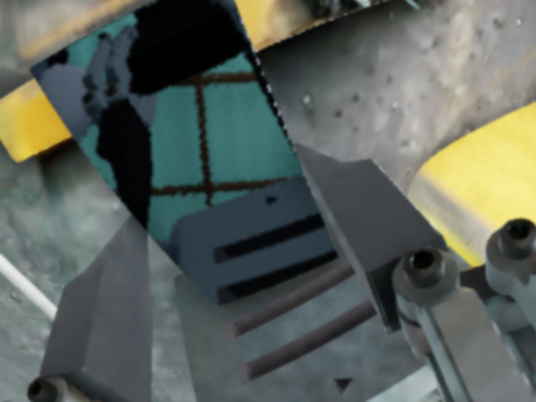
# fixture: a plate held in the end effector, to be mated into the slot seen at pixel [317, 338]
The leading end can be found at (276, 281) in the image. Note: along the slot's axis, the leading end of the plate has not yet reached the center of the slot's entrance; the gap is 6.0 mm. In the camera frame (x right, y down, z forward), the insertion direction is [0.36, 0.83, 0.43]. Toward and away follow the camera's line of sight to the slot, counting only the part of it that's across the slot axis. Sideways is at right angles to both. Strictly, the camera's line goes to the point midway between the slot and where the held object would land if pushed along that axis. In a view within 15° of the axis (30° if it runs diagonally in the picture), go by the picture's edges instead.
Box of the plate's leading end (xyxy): [217, 252, 338, 307]
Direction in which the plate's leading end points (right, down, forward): [0.31, 0.80, 0.52]
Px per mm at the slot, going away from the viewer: 2.4
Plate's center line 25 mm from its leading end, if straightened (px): (248, 242)
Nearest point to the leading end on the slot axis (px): (311, 331)
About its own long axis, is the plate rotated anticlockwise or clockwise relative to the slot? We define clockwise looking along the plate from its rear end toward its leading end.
Clockwise
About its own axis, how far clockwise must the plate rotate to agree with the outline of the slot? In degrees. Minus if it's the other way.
-6
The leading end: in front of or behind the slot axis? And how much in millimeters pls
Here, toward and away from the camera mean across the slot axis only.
Behind, 28 mm
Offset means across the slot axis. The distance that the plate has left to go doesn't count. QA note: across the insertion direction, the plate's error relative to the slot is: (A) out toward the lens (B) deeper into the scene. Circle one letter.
B
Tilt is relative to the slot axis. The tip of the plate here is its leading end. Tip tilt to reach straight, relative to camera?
6° toward the camera.
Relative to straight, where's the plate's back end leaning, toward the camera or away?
It's leaning toward the camera.
